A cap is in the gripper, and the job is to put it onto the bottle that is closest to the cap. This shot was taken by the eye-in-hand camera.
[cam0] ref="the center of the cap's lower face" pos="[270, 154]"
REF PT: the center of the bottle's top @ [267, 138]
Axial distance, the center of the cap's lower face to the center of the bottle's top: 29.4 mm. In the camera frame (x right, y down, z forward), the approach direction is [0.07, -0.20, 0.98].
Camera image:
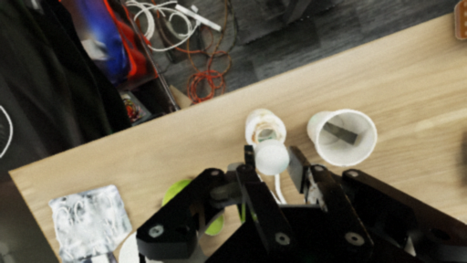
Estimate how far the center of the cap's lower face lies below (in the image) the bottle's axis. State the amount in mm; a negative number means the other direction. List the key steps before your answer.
Leading end at [270, 154], bottle at [267, 138]
Gap along the axis ≈ 29.4 mm
Pushed straight on, it lands at [266, 144]
Its miss has a component of 6.0 px down in the image
Scale that way ≈ 1.03 px/mm
Offset = 6.0 / 1.03 = 5.8 mm
Answer: +5.8
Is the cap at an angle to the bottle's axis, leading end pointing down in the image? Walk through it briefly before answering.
Leading end at [270, 154]
10 mm back along its center line: [271, 160]
If it were straight, that would be at [271, 158]
The difference has a component of 2.3 px down in the image
At about 1.25 px/mm, that's 2.3 / 1.25 = 1.8 mm
Its rear end leans asin(1.8 / 10) = 10° that way, so its leading end points up in the image
Answer: no
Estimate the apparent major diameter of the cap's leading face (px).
34
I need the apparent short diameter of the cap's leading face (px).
29
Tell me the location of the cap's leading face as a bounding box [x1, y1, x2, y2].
[253, 138, 286, 168]
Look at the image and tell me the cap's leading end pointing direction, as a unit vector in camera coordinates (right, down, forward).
[0.02, -0.38, 0.93]
